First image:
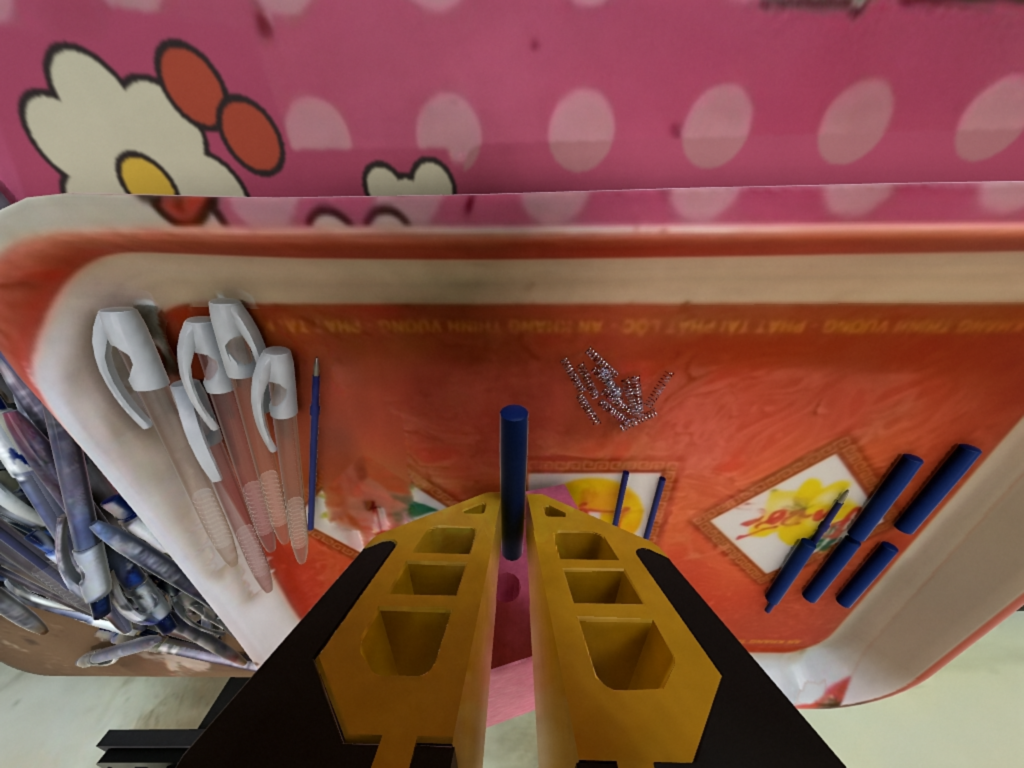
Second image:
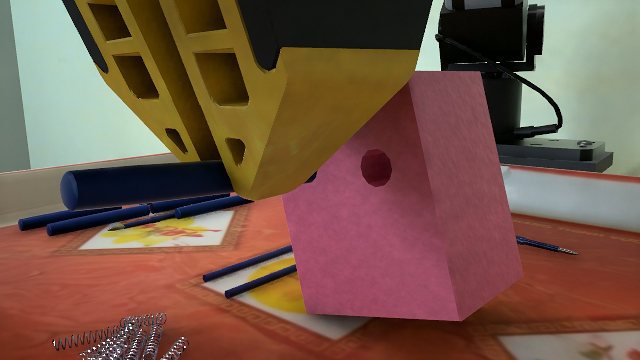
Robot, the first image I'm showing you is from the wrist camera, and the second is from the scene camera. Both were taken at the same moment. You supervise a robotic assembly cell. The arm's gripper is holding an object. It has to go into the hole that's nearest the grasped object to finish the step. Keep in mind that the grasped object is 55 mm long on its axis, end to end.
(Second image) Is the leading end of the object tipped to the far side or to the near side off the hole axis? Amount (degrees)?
1 degree to the far side
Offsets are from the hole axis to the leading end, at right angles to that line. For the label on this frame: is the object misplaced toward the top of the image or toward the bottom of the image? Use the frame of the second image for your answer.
Top
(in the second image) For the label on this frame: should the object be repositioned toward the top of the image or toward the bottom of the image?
Bottom
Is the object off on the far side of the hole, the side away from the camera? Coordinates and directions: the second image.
Yes
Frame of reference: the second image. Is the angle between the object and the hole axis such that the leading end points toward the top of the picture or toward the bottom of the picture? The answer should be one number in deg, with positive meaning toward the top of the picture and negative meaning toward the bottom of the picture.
-4
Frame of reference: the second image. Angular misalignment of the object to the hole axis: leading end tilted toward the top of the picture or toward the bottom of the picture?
Down
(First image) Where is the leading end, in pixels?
[512, 551]
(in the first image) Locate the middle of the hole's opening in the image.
[506, 586]
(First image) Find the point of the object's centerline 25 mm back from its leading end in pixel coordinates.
[512, 498]
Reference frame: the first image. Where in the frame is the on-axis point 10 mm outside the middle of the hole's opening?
[506, 569]
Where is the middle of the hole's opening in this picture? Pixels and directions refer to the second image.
[375, 167]
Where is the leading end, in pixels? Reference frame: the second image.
[308, 168]
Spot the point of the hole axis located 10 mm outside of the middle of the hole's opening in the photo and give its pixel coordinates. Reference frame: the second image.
[352, 173]
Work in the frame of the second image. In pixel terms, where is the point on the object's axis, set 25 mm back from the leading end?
[221, 176]
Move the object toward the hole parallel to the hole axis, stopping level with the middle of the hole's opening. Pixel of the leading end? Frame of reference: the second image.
[370, 157]
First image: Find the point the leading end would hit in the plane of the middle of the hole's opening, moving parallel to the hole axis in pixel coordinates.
[511, 595]
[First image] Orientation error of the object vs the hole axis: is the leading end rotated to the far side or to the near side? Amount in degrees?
4 degrees to the far side
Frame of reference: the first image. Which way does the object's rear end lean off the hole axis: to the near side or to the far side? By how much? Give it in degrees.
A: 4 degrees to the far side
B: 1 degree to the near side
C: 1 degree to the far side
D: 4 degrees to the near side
D
